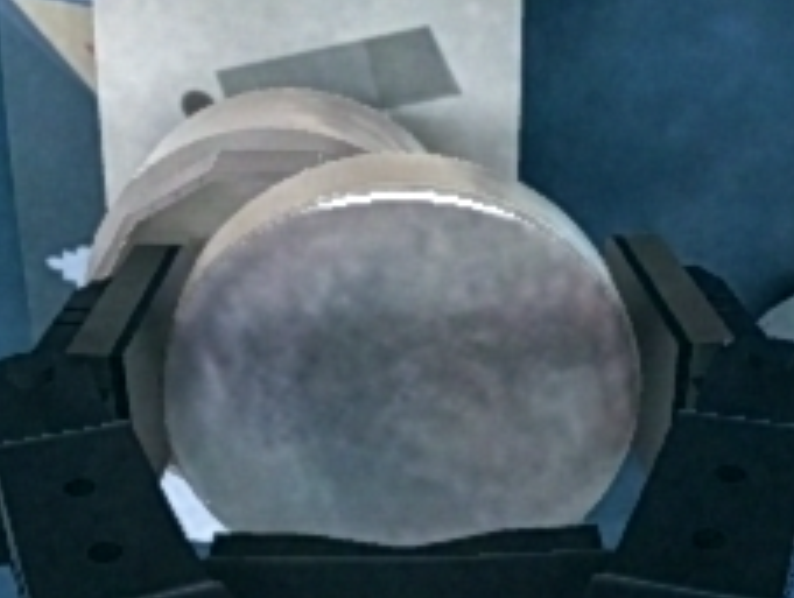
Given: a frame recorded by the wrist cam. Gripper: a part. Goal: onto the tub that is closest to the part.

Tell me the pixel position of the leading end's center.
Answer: (399, 362)
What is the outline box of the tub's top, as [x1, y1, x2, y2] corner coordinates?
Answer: [80, 168, 460, 508]
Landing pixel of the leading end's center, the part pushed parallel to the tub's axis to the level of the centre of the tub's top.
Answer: (399, 347)
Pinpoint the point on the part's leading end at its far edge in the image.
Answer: (372, 536)
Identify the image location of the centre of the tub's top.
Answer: (268, 350)
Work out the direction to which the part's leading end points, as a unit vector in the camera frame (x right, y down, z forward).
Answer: [-0.01, -0.26, 0.97]
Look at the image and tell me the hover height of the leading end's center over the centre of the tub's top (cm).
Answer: 0.46 cm
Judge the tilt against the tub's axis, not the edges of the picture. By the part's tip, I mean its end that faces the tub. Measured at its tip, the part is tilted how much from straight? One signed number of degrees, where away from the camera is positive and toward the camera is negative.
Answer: -3°
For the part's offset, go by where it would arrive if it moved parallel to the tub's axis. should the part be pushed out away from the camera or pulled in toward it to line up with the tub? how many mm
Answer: pushed out away from the camera, 3.0 mm
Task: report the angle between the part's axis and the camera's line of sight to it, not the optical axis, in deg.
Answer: 30°
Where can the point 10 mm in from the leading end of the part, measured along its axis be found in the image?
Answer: (400, 403)
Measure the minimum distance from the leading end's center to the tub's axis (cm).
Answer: 1.74 cm
